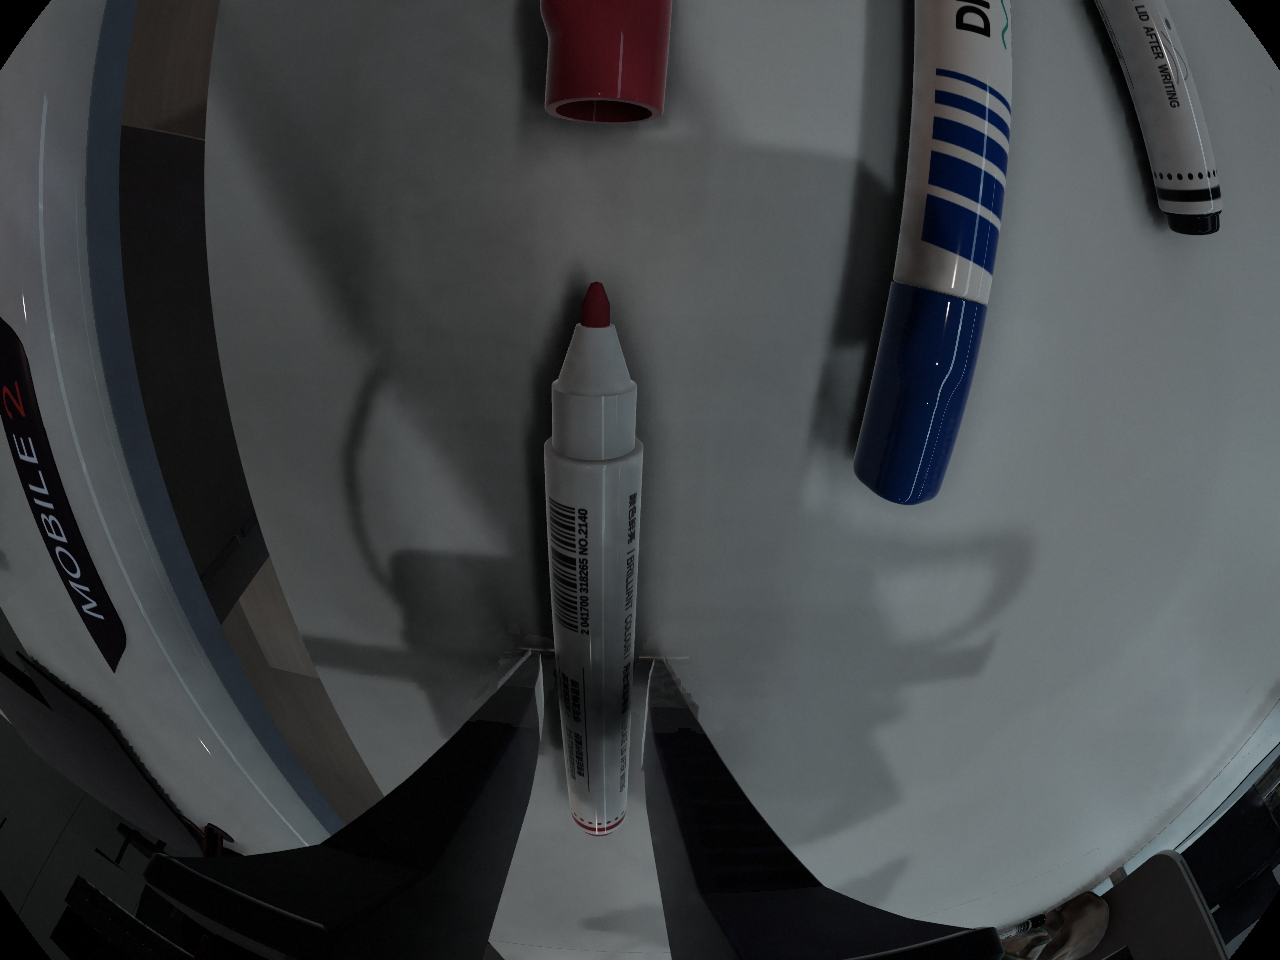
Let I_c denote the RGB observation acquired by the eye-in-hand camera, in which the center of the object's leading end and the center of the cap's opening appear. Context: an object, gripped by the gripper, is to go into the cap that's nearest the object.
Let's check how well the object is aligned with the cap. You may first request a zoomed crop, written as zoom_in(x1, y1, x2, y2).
zoom_in(320, 60, 820, 560)
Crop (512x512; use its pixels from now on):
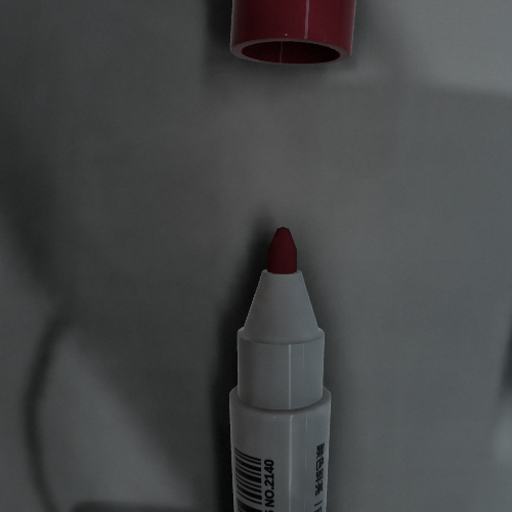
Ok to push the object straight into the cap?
Yes. It's lined up and straight, so push it straight in.
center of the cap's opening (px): [290, 53]
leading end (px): [283, 226]
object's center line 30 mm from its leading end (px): [279, 433]
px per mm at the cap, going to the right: 8.1
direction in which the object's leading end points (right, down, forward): [0.04, -0.90, -0.44]
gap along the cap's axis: 23.0 mm
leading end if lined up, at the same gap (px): [280, 227]
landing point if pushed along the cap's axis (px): [292, 56]
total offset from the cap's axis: 1.8 mm
